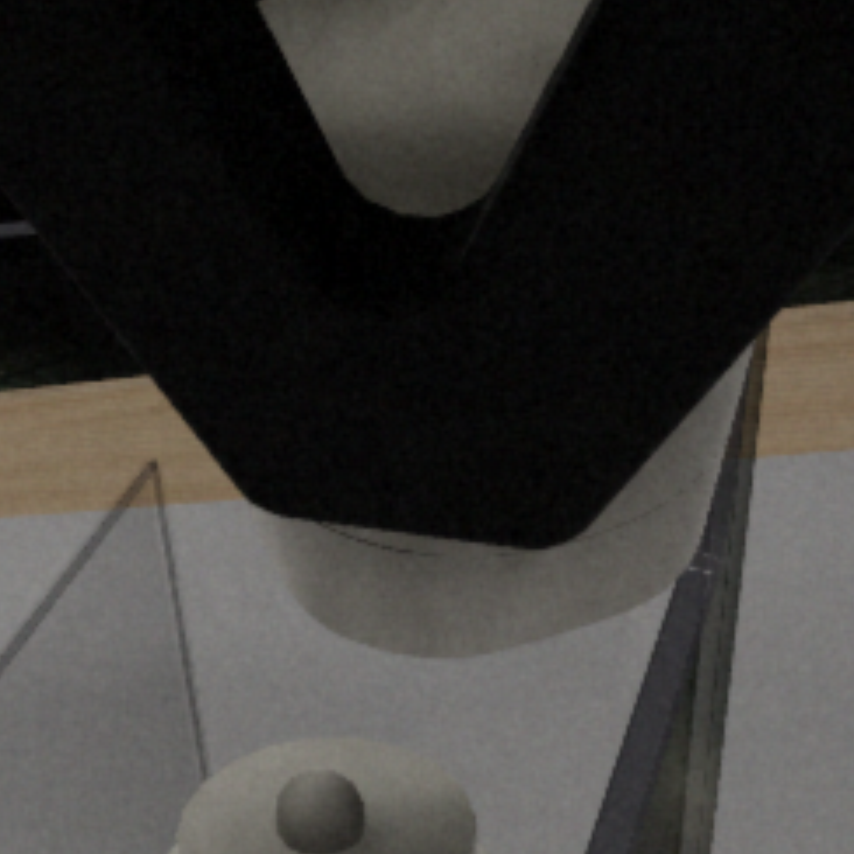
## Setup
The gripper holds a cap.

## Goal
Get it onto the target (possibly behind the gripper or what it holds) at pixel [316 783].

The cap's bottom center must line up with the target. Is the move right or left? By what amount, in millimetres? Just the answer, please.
left, 9.4 mm
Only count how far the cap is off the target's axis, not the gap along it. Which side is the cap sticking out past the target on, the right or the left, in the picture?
right
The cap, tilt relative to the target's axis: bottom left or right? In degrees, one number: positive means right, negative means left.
-4
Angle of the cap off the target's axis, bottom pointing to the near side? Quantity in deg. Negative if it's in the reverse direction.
-14
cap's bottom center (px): (463, 497)
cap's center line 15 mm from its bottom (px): (485, 275)
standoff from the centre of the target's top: 19.1 mm
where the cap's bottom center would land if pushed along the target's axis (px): (469, 755)
